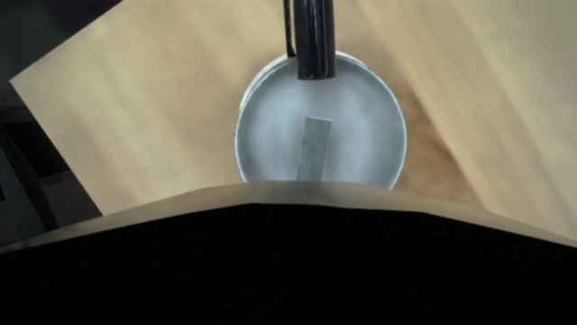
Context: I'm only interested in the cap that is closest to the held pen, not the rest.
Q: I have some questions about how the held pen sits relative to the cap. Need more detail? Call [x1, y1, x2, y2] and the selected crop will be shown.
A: [260, 40, 410, 190]
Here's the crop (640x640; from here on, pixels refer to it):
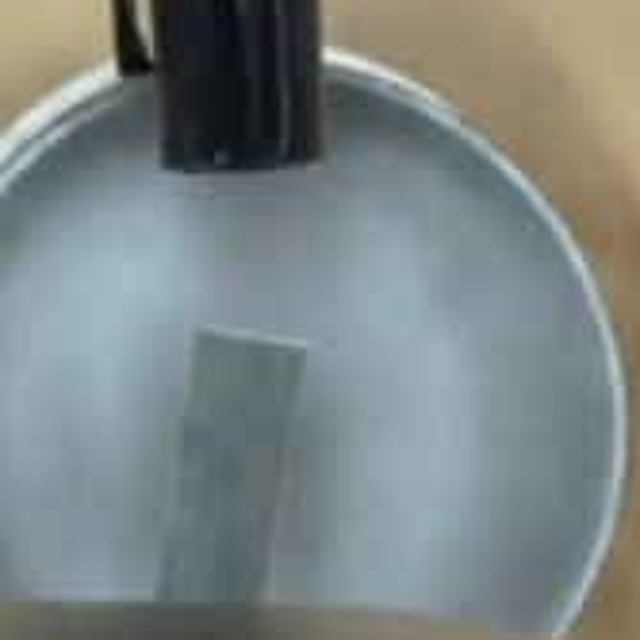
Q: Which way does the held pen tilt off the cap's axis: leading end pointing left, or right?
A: Right
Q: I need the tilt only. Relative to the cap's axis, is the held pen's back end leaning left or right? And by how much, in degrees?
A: Left, 12°
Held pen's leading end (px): [251, 336]
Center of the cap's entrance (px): [243, 168]
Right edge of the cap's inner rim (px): [311, 164]
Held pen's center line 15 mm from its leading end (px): [222, 525]
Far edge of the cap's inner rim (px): [243, 170]
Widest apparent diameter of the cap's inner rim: 133 px
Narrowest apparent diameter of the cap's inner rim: 5 px
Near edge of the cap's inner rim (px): [243, 165]
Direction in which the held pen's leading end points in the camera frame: [0.15, -0.98, -0.16]
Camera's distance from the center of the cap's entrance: 15.5 cm
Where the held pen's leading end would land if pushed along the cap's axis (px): [243, 168]
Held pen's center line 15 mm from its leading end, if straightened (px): [261, 527]
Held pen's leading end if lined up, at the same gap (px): [252, 336]
